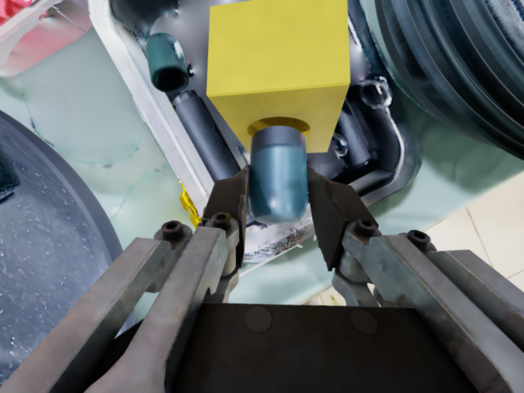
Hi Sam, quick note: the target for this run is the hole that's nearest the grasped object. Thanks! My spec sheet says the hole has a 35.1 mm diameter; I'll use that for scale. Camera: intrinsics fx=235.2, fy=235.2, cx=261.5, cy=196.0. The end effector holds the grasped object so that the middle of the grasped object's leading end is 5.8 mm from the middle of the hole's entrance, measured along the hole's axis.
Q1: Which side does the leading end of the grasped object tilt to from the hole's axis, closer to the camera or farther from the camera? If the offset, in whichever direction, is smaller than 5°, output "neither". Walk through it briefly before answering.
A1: If it were straight, the grasped object would be seen about 69° from end-on
It's seen about 58° from end-on
Its back end leans 69 - 58 = 11° closer to the camera, so its leading end points farther from the camera
Answer: Farther
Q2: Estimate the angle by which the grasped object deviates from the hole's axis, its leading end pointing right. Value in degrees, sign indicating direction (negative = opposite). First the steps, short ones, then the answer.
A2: Leading end at (278, 141)
30 mm back along its center line: (277, 192)
If it were straight, that would be at (277, 195)
The difference has a component of 0.1 px left
At about 1.91 px/mm, that's 0.1 / 1.91 = 0.1 mm
Its back end leans asin(0.1 / 30) = 0° that way
Answer: 0
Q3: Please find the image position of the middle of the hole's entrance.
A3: (278, 131)
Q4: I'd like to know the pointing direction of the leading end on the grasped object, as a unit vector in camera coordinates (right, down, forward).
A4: [0.03, -0.95, 0.32]
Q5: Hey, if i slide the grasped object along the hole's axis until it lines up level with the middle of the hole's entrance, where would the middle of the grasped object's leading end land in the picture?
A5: (278, 131)
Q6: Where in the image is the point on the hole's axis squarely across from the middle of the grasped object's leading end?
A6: (278, 141)
